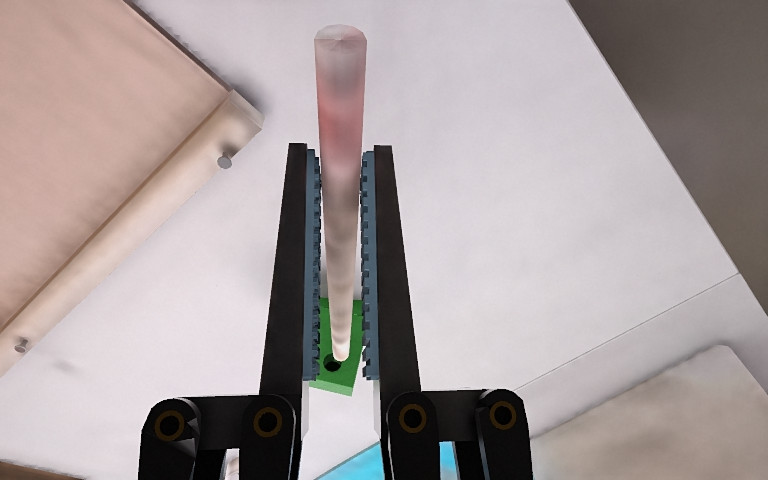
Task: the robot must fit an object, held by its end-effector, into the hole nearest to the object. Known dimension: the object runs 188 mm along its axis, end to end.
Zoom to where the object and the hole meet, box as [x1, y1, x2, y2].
[290, 320, 390, 420]
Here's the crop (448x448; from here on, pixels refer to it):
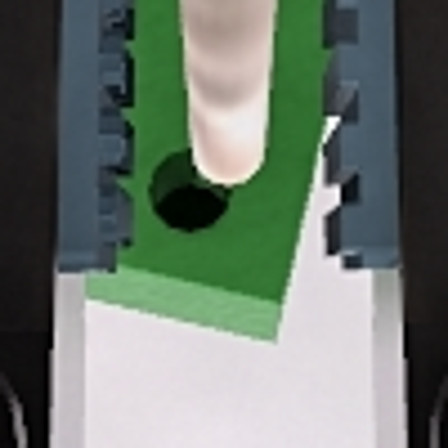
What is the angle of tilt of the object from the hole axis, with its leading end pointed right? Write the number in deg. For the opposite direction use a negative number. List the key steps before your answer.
Leading end at (228, 150)
30 mm back along its center line: (228, 51)
If it were straight, that would be at (231, 81)
The difference has a component of 4.4 px left
At about 9.35 px/mm, that's 4.4 / 9.35 = 0.5 mm
Its tail end leans asin(0.5 / 30) = 1° that way, so its leading end points right
So: 1
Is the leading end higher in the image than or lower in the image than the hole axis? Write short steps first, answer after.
Leading end at (228, 150), hole at (190, 190)
Gap along the axis ≈ 33.5 mm
Pushed straight in, it lands at (225, 211)
Its miss has a component of 20.6 px down in the image
Scale that way ≈ 7.58 px/mm
Offset = 20.6 / 7.58 = 2.7 mm
So: Lower
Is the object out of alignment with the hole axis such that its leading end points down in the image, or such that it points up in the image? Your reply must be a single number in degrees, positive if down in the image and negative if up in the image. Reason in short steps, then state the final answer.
Leading end at (228, 150)
30 mm back along its center line: (228, 51)
If it were straight, that would be at (231, 81)
The difference has a component of 30.6 px up in the image
At about 9.14 px/mm, that's 30.6 / 9.14 = 3.3 mm
Its tail end leans asin(3.3 / 30) = 6° that way, so its leading end points down in the image
So: 6
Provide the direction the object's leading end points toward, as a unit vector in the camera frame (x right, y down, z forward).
[-0.07, 0.55, 0.83]
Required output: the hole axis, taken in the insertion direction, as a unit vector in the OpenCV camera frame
[-0.09, 0.45, 0.89]
